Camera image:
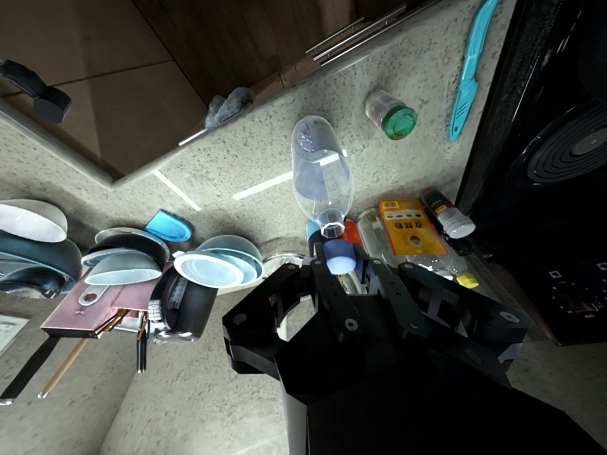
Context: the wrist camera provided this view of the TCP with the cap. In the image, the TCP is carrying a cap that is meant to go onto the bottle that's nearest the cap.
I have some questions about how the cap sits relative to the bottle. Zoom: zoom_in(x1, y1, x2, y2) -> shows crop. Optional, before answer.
zoom_in(260, 190, 360, 290)
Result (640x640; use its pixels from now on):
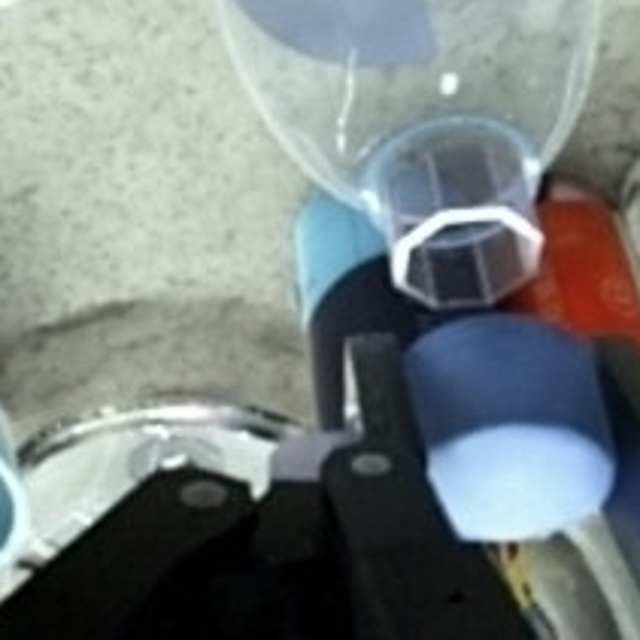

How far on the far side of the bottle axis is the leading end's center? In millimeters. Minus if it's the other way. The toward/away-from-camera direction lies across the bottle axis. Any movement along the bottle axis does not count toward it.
1.6

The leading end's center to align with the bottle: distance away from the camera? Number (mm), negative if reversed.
-1.6

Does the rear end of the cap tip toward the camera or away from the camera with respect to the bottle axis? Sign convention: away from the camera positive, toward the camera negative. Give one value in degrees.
-4

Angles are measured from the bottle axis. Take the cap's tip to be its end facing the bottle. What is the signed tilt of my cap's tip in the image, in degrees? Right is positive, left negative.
2°

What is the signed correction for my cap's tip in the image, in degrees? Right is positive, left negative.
-2°

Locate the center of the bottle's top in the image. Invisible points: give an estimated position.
[467, 261]

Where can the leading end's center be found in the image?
[491, 381]

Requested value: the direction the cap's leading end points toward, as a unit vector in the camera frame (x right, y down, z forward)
[0.00, -0.69, 0.72]

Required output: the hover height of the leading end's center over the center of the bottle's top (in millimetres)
22.3 mm

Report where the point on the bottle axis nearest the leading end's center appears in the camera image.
[492, 374]

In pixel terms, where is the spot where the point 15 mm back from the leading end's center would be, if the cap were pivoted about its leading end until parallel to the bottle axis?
[510, 469]

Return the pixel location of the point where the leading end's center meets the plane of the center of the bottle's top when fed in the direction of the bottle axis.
[466, 268]
